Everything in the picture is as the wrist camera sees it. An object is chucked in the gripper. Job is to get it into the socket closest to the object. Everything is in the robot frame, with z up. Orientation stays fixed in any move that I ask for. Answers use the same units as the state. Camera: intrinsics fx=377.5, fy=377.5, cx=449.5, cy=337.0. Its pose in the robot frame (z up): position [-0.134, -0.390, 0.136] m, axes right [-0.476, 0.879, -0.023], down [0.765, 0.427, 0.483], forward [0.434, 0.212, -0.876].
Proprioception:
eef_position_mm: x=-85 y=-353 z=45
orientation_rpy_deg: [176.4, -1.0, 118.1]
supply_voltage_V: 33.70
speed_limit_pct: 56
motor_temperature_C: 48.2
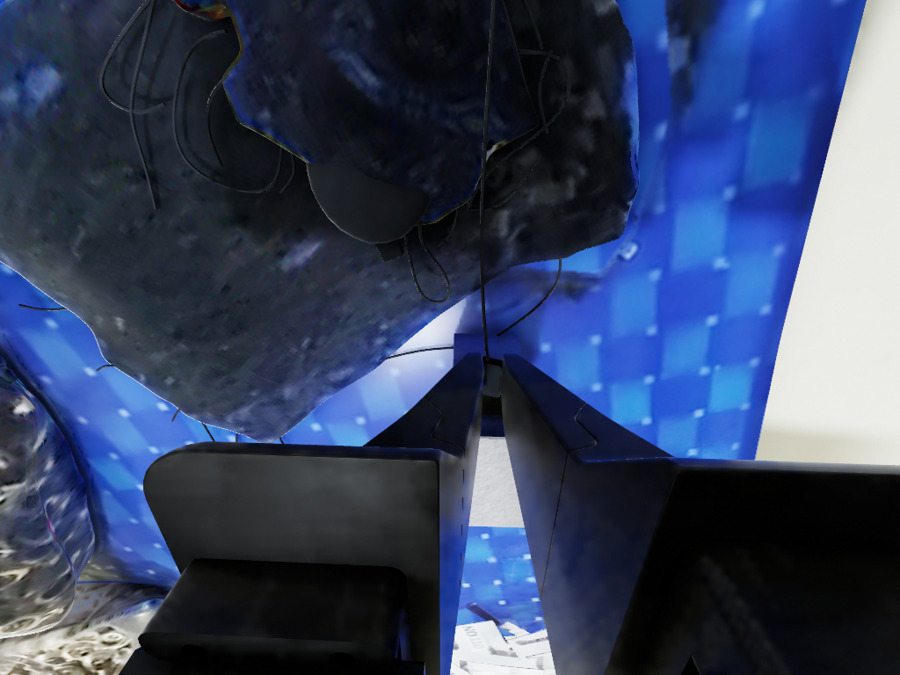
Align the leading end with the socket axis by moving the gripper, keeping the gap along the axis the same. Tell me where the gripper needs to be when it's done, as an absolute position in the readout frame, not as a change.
x=-87 y=-350 z=44
